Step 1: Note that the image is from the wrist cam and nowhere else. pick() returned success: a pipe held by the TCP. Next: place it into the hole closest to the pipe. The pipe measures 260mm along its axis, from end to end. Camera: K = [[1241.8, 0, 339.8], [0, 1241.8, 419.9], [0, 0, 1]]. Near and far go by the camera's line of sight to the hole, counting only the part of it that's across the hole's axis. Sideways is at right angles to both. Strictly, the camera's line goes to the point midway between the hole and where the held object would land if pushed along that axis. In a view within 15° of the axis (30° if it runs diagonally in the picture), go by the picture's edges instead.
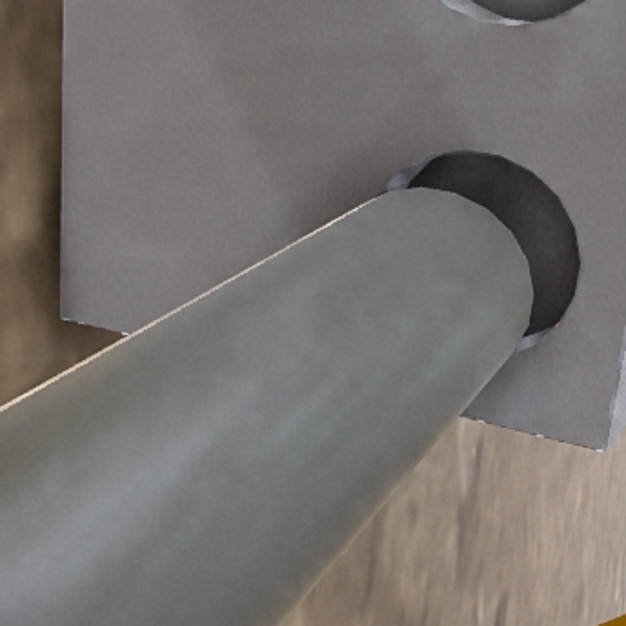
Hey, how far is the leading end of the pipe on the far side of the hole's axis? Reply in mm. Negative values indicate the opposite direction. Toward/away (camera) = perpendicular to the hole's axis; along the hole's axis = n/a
5.6
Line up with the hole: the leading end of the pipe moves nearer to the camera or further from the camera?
Nearer
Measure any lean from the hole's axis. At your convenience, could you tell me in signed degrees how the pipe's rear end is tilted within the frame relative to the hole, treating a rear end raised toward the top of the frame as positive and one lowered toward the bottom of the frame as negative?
-3.4°
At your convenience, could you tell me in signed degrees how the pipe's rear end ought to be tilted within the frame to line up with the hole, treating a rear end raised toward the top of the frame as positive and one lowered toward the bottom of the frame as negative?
+3.4°
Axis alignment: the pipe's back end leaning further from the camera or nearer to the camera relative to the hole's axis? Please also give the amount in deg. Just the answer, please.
0.3 degrees nearer
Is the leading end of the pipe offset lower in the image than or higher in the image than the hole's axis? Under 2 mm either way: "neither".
neither
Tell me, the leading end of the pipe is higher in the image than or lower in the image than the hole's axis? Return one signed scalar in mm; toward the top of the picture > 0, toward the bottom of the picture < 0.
-0.6
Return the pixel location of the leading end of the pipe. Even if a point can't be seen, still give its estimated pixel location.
x=428, y=286
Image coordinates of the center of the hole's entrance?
x=467, y=257
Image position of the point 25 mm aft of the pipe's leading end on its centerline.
x=354, y=346
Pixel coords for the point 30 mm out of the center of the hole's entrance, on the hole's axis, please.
x=372, y=313
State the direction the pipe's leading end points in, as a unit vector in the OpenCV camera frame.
[0.38, -0.35, 0.86]
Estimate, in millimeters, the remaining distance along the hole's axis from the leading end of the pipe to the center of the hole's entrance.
1.7 mm
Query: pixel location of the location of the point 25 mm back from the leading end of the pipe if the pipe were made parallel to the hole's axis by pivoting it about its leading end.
x=346, y=335
